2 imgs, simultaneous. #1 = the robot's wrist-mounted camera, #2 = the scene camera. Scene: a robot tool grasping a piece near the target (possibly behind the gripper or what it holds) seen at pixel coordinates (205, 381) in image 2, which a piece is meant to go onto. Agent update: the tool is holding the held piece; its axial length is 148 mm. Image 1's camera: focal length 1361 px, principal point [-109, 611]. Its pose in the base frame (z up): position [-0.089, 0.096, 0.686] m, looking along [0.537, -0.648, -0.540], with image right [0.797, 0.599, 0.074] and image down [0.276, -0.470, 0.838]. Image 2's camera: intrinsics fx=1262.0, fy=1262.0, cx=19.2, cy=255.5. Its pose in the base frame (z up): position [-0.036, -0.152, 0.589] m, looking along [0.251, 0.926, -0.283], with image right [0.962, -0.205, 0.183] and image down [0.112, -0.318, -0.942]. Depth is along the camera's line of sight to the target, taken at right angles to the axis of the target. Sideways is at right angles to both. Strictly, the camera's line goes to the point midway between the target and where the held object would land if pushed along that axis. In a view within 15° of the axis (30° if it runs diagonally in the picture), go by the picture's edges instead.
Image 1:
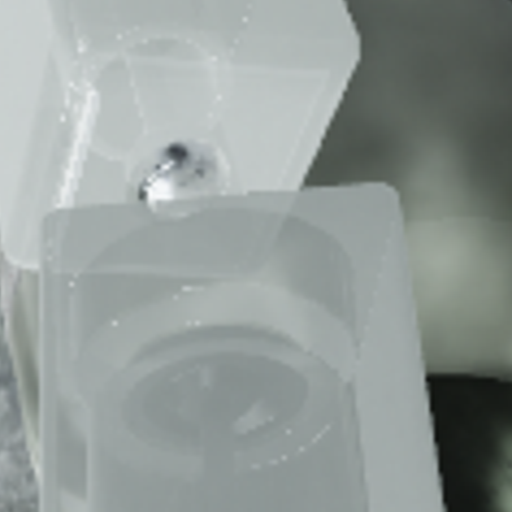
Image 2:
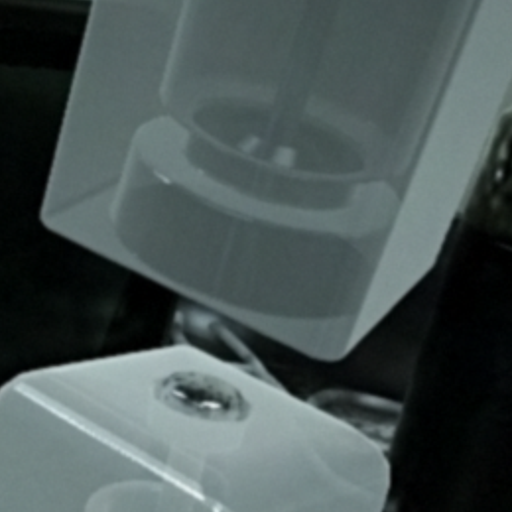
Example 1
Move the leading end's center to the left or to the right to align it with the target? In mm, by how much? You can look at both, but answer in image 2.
Left, 0.5 mm
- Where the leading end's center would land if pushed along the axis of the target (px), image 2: [208, 383]
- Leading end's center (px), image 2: [242, 245]
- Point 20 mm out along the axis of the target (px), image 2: [235, 259]
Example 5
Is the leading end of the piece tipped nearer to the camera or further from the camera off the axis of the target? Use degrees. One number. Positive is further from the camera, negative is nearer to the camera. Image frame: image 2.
10
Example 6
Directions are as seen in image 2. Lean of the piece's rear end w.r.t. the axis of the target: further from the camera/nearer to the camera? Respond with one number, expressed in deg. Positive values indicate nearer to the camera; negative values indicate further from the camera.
10
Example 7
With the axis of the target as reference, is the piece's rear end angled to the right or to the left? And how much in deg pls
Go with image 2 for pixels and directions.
Right, 4°
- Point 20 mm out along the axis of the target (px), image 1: [206, 287]
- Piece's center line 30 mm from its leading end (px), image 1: [219, 478]
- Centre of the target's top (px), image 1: [181, 196]
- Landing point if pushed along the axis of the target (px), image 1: [179, 199]
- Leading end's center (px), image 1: [208, 302]
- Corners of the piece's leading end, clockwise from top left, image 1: [37, 205], [402, 176], [351, 383], [56, 399]
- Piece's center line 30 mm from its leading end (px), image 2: [305, 56]
